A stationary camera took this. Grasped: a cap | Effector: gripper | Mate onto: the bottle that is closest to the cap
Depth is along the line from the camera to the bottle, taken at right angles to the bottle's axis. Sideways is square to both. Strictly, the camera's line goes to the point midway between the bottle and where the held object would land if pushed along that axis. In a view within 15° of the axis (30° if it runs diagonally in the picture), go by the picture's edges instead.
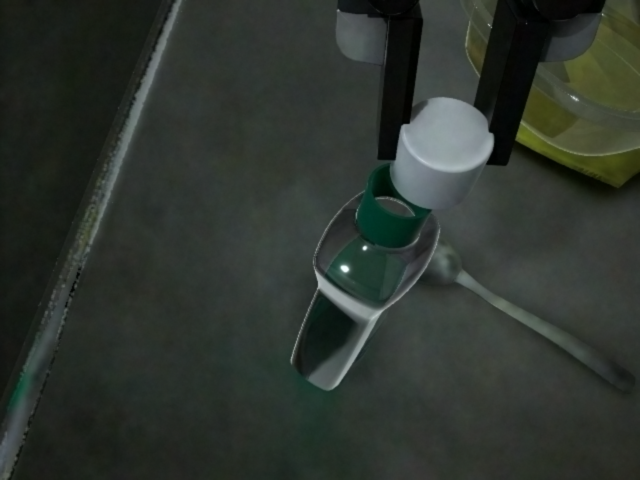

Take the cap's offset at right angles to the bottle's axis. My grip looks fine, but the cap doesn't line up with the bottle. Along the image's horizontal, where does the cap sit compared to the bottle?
To the right of it.

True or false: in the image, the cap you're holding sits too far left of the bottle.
False

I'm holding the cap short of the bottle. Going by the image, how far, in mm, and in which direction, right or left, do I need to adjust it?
5 mm, left

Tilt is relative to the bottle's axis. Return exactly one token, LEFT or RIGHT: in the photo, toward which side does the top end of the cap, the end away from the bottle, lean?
LEFT

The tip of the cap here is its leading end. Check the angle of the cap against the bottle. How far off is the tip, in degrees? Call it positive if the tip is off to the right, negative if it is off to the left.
+3°

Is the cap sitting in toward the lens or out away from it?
out

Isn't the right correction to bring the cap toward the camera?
Yes

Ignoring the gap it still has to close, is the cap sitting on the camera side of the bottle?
No

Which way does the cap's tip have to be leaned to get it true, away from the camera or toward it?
Toward

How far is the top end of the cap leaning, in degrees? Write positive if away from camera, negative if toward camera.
-7°

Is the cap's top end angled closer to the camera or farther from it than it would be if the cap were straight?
It's angled closer to the camera.
